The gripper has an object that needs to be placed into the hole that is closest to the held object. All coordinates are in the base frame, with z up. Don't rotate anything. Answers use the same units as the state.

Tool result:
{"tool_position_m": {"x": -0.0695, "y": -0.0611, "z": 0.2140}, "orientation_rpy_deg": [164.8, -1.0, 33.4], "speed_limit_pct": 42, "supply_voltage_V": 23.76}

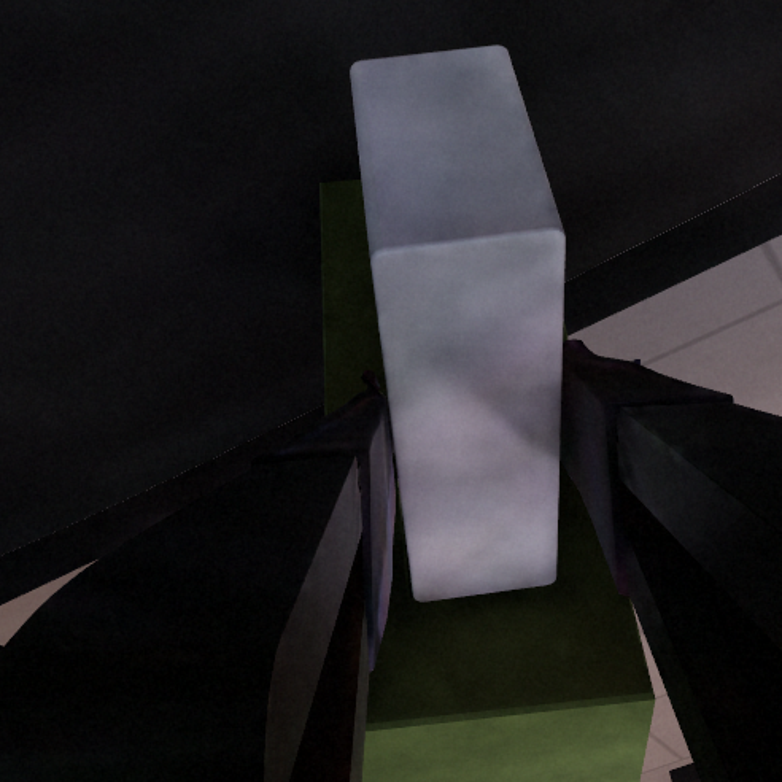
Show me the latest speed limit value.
42%
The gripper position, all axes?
{"x": -0.0695, "y": -0.0611, "z": 0.2140}
